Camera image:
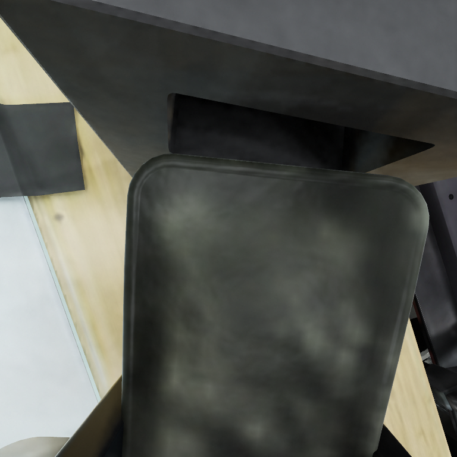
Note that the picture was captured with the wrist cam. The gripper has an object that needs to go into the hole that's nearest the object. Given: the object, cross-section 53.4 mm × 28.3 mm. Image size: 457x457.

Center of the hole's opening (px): (283, 150)
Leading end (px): (271, 168)
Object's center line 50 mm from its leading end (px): (245, 377)
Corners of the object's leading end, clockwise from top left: (146, 143), (422, 171), (346, 183), (182, 166)
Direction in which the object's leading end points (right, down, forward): [0.10, -0.99, -0.11]
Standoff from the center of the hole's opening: 6.4 mm
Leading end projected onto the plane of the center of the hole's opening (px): (273, 139)
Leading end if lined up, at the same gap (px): (281, 176)
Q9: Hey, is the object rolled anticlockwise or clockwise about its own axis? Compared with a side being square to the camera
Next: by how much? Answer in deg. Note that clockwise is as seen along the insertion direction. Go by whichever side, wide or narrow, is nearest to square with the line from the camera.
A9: Clockwise, 7°
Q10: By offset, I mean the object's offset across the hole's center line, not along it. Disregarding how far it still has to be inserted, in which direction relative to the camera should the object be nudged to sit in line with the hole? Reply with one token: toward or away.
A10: away
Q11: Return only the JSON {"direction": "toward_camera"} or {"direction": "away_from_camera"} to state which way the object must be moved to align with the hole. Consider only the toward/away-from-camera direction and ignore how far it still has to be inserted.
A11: {"direction": "away_from_camera"}
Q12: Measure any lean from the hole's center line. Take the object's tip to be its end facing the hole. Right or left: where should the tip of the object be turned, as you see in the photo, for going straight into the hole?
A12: left
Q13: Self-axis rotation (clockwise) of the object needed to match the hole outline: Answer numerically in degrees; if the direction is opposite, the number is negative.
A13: 12
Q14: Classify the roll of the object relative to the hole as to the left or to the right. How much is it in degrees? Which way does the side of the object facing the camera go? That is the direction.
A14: Left, 12°
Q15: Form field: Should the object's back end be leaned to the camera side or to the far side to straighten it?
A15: The back end should be leaned 9° to the camera side.
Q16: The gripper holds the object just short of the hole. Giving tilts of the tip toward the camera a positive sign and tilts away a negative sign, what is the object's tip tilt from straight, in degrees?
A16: +9°
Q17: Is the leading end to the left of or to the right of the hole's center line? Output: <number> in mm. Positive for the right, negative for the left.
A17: -2.5
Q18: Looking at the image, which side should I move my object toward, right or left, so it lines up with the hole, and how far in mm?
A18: Right, 2.5 mm
